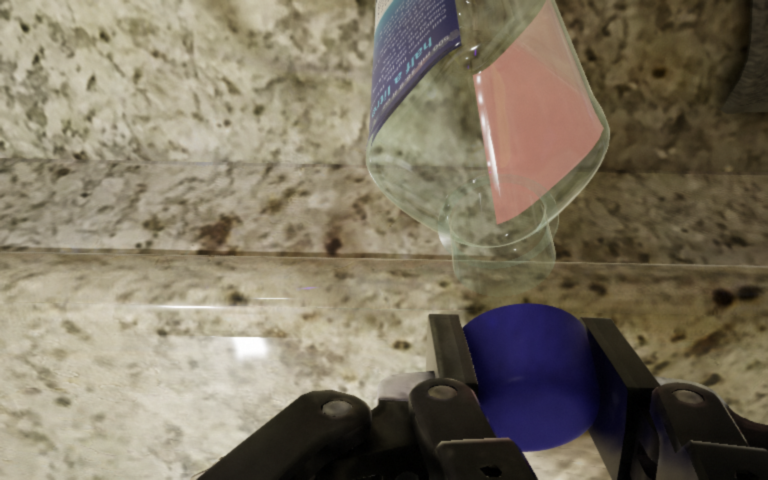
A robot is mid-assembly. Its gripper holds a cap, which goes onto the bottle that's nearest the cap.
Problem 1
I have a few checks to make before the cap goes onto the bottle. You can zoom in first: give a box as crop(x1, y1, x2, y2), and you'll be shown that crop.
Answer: crop(350, 120, 710, 480)
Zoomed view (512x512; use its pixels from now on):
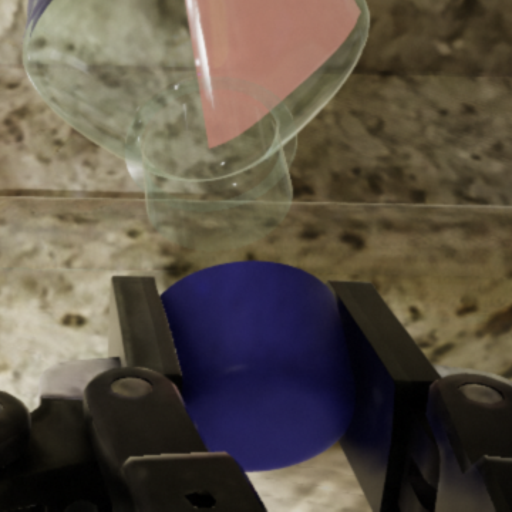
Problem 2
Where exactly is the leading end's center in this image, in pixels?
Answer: (241, 323)
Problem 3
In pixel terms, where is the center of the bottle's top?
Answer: (218, 200)
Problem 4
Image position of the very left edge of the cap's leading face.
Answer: (146, 335)
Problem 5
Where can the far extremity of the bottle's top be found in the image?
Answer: (227, 250)
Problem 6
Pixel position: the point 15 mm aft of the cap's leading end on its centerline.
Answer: (253, 400)
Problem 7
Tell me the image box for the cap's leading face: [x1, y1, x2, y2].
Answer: [145, 258, 337, 379]
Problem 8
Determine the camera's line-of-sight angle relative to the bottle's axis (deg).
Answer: 44 deg
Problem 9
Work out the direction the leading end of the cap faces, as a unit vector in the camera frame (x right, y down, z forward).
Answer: [0.01, -0.68, 0.73]
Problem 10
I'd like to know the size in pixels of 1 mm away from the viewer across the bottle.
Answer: 4.1
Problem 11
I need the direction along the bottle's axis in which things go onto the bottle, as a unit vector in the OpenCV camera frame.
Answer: [0.01, -0.66, 0.75]
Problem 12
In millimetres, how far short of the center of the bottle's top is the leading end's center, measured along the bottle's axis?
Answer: 21 mm
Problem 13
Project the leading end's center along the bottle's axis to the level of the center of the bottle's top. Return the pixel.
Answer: (226, 232)
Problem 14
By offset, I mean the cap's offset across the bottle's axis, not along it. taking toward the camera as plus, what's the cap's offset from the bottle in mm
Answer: -8 mm
